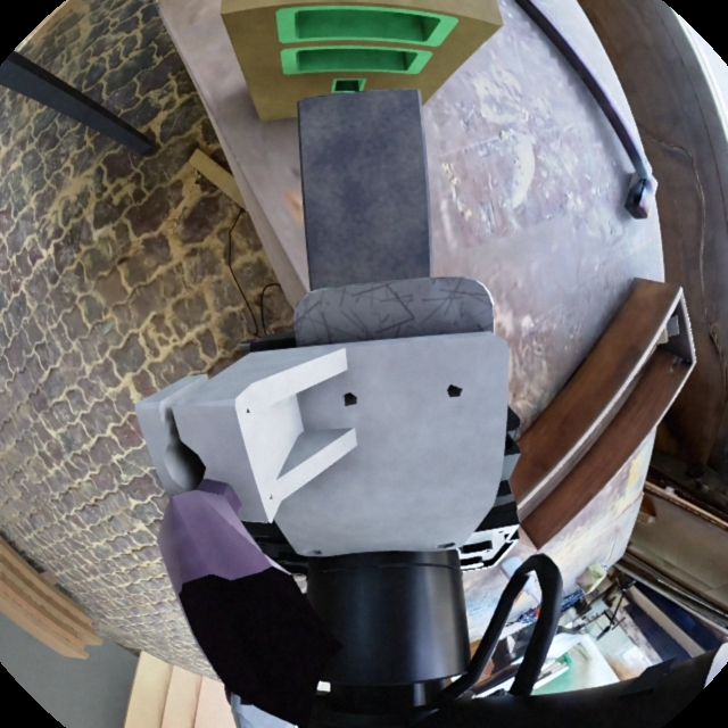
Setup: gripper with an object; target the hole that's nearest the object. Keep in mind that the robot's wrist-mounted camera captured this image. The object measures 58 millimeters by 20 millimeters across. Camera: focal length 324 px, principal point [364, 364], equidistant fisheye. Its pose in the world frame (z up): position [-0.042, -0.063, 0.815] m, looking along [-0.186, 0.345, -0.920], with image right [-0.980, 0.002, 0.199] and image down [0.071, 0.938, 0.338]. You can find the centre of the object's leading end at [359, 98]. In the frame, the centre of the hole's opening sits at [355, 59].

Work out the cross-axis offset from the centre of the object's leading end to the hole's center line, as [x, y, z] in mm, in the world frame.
[-0.1, 0.0, 0.2]
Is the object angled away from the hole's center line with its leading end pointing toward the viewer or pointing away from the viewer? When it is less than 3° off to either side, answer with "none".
none
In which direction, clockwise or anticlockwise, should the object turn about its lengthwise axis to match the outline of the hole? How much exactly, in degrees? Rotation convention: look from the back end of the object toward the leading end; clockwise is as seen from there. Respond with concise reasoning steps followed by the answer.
Across its leading end, its midline runs from [301, 105] to [418, 95]
Matched to the hole, that would run from [299, 100] to [416, 101]
So it's rolled about 14° anticlockwise
Answer: 14° clockwise
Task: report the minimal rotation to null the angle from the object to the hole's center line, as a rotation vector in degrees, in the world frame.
[0, 0, 1]
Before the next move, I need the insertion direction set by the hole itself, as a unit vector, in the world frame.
[0.07, -1.00, 0.00]
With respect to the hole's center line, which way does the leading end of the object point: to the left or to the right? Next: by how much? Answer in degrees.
1° right
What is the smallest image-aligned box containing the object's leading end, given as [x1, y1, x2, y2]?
[296, 87, 420, 112]
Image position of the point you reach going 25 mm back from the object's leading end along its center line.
[362, 141]
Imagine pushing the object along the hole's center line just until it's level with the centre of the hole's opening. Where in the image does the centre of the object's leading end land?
[355, 59]
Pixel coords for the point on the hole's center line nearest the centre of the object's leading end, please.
[359, 98]
